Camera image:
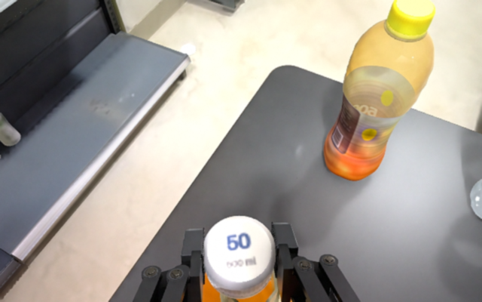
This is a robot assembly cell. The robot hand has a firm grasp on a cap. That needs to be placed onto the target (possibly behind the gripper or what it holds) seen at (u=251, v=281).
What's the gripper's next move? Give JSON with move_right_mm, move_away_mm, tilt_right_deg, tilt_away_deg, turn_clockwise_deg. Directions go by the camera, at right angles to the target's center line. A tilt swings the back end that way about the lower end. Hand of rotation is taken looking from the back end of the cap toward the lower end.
{"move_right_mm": 5.6, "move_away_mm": -5.8, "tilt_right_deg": -1, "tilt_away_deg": 1, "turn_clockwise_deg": 0}
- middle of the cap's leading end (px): (239, 263)
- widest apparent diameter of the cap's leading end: 69 px
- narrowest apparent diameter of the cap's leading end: 68 px
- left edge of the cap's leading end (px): (205, 263)
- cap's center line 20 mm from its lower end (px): (239, 249)
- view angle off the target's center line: 14°
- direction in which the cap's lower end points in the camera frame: [0.00, 0.54, 0.84]
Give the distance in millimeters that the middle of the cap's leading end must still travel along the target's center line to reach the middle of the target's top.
Hard to tell when looking along the axis: roughly 1 to 21 mm. A side view would help.
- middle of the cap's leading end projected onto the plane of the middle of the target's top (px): (239, 270)
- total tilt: 1°
